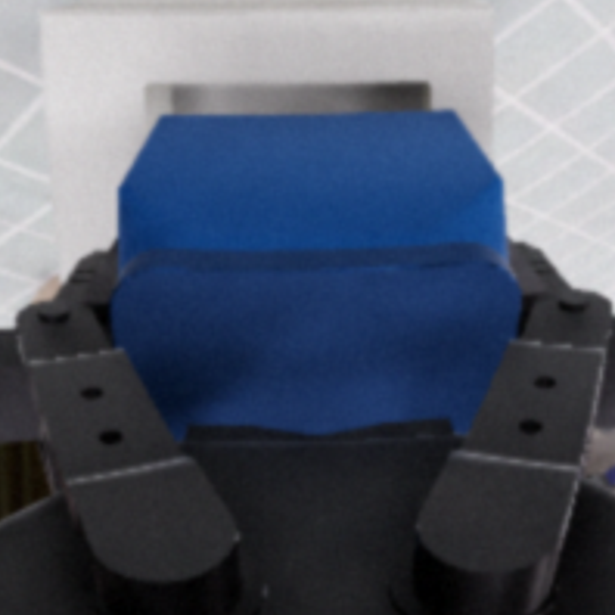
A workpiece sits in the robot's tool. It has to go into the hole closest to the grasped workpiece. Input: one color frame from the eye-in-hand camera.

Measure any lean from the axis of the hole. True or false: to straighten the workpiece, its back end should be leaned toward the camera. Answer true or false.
true

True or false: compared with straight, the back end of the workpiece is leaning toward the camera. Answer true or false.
false

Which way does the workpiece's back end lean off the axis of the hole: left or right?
right

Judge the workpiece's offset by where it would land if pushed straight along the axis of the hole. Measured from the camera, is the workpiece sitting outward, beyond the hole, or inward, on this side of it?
Outward

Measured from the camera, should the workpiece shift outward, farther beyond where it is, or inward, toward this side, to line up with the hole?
Inward

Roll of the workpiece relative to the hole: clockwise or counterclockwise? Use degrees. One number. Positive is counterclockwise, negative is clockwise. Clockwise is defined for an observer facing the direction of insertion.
-1
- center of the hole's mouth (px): [288, 220]
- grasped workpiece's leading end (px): [309, 247]
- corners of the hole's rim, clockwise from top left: [143, 82], [431, 80], [426, 340], [161, 334]
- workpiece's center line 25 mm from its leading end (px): [311, 307]
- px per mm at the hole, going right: 4.4
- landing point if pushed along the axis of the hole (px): [312, 231]
